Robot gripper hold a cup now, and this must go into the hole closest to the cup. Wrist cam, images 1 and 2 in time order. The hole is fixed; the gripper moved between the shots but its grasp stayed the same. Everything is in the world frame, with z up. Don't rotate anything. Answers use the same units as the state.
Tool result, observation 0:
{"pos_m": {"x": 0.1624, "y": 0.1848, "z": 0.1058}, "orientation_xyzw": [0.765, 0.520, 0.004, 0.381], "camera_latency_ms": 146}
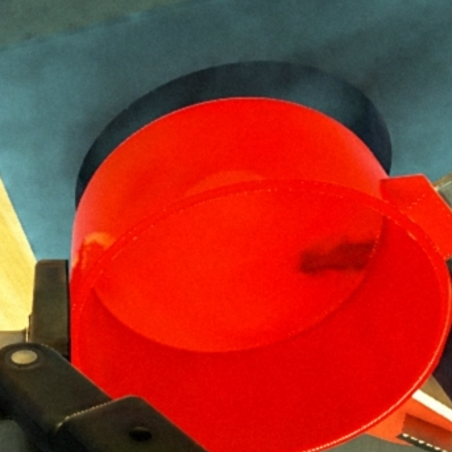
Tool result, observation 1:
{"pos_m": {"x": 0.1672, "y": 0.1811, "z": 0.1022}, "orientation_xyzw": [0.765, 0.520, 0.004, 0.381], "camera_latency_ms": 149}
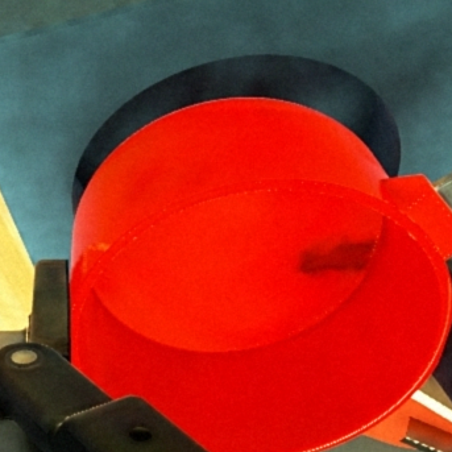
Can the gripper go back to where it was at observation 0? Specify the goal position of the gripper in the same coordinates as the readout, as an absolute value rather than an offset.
{"x": 0.1624, "y": 0.1848, "z": 0.1058}
